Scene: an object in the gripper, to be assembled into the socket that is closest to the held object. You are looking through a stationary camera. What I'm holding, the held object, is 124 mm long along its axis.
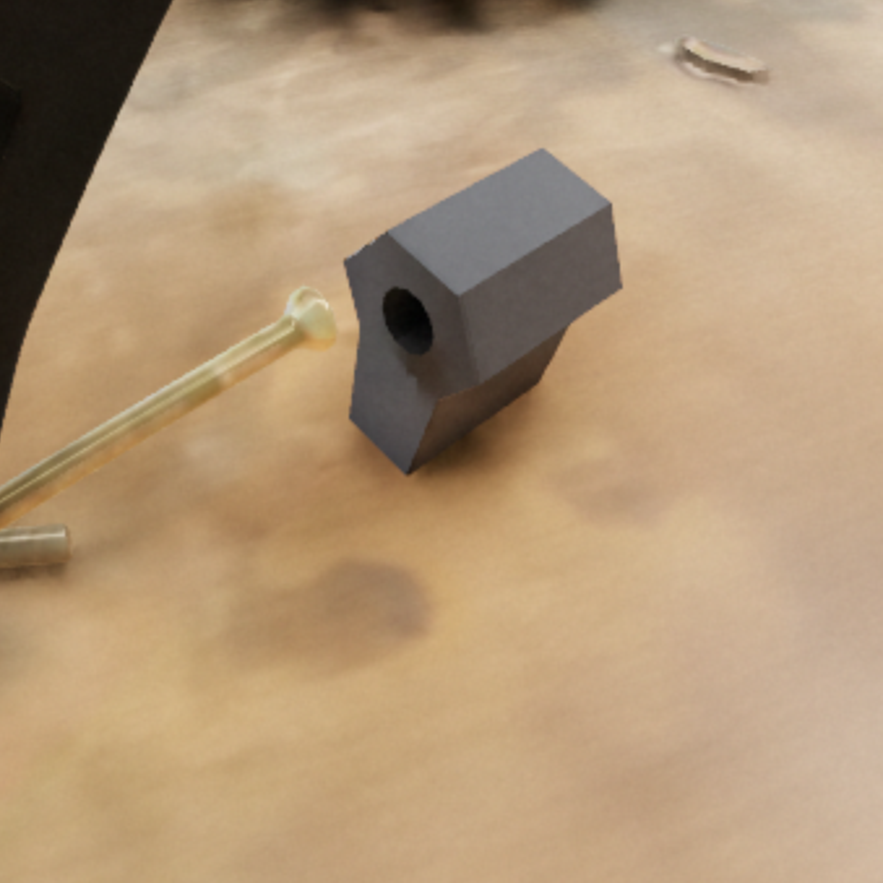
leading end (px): (320, 315)
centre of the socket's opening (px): (407, 321)
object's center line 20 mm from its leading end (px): (183, 396)
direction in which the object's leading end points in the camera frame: [0.71, -0.48, 0.51]
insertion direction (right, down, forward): [0.69, -0.47, 0.55]
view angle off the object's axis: 64°
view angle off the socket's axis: 58°
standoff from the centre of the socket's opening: 9.4 mm
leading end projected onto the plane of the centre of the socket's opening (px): (377, 282)
